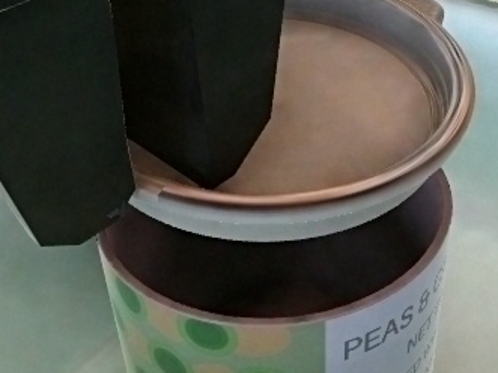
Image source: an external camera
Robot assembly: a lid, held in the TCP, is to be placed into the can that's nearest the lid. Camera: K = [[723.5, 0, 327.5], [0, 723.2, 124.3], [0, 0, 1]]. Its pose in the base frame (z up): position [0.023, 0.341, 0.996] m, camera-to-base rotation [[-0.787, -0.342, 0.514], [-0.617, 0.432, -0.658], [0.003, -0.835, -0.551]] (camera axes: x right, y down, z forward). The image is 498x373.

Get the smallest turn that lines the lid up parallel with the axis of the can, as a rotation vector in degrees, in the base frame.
[3, 5, 0]
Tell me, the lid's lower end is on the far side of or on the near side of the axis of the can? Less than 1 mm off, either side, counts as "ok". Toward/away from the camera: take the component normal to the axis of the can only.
ok
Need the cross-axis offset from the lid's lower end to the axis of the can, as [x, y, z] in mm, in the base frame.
[-0.1, -0.5, 0.0]
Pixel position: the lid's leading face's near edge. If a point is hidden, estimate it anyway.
(274, 243)
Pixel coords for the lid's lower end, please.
(269, 110)
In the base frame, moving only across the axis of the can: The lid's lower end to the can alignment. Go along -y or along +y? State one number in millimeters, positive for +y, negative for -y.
-0.5
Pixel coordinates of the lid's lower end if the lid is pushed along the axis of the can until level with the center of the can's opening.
(273, 189)
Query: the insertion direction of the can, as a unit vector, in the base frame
[0.00, 0.00, -1.00]
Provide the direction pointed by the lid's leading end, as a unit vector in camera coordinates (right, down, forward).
[-0.04, 0.78, 0.63]
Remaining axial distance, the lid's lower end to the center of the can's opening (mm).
16.8 mm
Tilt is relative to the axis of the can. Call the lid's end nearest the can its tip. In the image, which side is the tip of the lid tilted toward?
Left
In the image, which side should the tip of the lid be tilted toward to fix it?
Right
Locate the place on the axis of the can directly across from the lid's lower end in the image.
(272, 109)
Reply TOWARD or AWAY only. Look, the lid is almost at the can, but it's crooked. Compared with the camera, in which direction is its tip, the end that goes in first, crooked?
AWAY
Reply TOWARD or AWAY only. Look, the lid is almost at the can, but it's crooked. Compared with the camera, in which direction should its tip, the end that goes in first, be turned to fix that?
TOWARD
